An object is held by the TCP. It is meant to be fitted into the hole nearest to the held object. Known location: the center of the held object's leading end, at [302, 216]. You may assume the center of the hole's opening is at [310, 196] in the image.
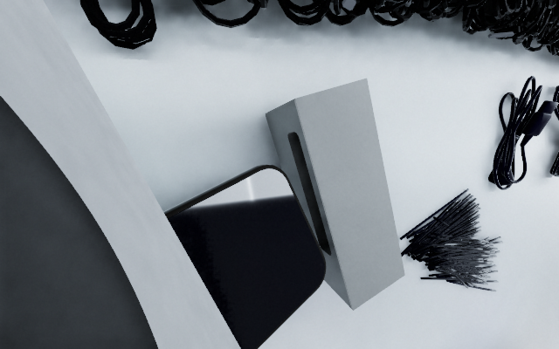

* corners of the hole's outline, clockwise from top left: [286, 133], [297, 131], [332, 257], [320, 247]
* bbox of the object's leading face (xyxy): [276, 167, 329, 263]
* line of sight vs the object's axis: 62°
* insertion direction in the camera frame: [0.89, -0.35, 0.30]
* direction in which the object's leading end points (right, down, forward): [0.77, -0.43, 0.47]
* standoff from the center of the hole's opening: 9 mm
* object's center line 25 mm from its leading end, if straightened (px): [260, 236]
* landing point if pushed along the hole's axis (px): [317, 209]

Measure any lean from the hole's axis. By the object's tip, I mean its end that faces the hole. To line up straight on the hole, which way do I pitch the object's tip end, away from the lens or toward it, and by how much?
Toward the lens, 10°

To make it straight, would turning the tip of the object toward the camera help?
Yes

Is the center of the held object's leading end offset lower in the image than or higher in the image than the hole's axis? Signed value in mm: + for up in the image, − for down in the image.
-8

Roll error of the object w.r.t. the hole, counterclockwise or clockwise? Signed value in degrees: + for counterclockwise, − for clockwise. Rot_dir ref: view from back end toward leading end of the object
8

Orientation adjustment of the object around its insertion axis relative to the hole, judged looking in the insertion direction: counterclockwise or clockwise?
clockwise
